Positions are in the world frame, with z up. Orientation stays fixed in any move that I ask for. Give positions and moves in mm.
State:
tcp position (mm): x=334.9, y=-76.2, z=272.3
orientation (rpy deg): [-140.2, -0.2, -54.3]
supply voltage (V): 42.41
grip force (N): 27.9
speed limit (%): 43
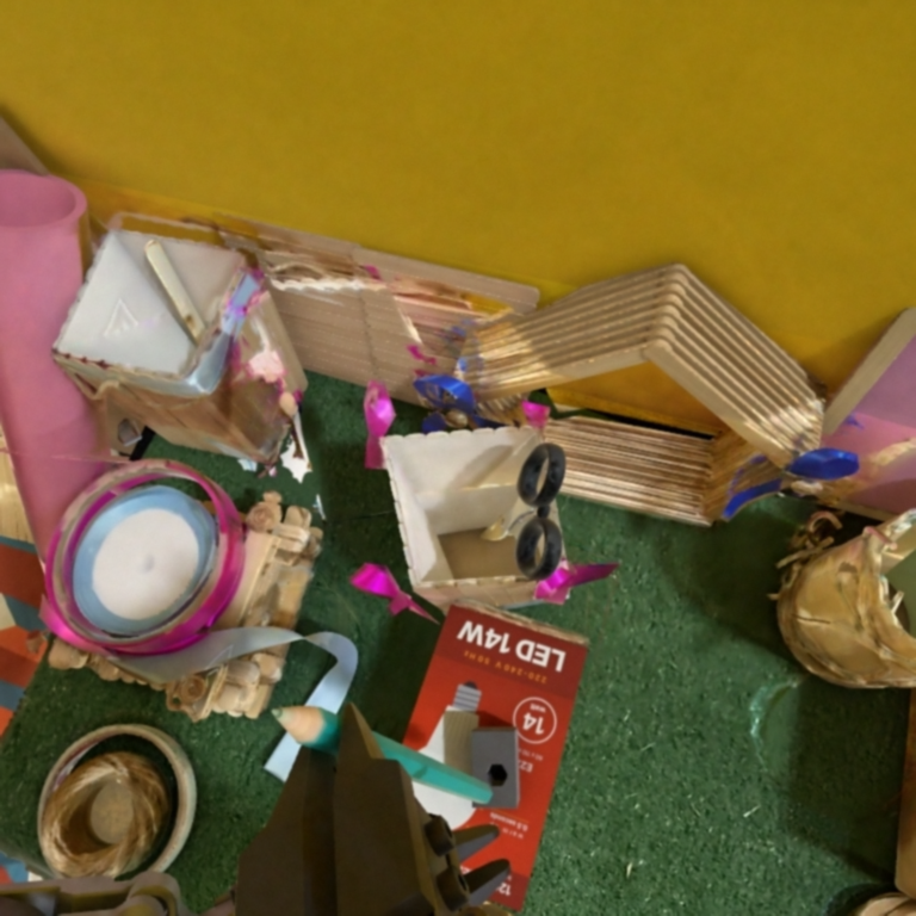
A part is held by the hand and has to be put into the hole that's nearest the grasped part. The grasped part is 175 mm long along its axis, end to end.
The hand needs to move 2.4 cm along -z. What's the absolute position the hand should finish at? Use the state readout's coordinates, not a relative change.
x=334.9, y=-76.2, z=248.3
